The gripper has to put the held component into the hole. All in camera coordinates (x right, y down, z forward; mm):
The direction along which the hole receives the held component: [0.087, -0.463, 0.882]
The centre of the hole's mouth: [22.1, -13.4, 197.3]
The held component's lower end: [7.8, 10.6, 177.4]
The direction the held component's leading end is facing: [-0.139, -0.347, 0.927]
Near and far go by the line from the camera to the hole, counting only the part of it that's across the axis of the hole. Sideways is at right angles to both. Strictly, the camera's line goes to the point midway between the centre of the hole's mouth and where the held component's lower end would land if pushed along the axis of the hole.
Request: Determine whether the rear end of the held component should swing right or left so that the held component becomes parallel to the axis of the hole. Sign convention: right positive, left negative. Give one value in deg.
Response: -13
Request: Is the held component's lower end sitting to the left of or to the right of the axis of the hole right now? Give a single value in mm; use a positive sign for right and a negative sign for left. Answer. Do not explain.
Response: -12
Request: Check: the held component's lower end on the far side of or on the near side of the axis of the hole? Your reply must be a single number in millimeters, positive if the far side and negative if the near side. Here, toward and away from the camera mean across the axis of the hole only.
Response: 12
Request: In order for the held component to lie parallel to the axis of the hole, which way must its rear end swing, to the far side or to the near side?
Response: Far side
